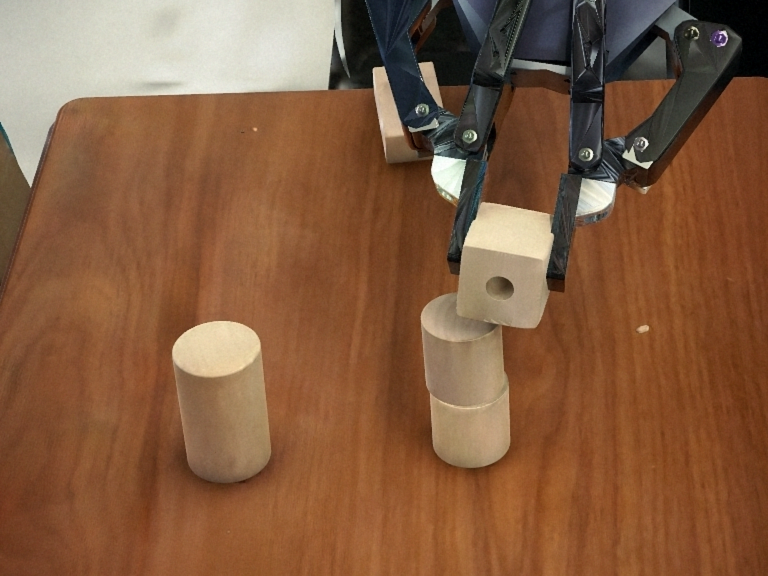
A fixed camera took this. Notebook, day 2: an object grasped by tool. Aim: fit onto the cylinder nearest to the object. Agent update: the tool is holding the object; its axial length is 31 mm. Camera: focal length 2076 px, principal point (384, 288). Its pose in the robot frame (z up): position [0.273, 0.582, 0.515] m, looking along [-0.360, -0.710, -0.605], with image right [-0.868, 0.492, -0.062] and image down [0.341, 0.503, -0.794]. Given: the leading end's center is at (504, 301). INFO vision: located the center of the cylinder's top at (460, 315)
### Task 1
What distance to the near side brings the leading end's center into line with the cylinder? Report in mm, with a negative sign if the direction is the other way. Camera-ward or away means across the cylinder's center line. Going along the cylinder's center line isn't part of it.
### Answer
-2.7
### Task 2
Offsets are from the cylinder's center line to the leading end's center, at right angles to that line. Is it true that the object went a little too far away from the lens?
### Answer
No
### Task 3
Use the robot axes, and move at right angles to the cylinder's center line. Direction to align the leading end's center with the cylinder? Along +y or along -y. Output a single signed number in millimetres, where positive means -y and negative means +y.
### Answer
+10.1
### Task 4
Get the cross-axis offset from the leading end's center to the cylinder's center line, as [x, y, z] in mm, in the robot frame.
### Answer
[12.1, -10.1, 0.0]
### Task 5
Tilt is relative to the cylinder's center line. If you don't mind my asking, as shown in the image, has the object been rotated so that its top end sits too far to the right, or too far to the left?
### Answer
Its top end sits 6° too far to the right.
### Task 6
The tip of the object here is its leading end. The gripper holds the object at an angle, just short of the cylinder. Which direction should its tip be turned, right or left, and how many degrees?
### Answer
Right, 6 degrees
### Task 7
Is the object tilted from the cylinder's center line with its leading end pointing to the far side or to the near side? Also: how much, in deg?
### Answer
1° to the near side
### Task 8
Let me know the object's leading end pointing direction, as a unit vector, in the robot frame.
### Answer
[0.11, -0.04, -0.99]
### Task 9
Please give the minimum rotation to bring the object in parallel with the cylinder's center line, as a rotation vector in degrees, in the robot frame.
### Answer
[2, 6, 0]
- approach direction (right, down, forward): [0.06, 0.79, 0.60]
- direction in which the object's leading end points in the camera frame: [-0.05, 0.81, 0.59]
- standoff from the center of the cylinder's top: 7.7 mm
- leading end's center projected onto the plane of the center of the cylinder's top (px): (504, 318)
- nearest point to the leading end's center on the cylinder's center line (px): (459, 298)
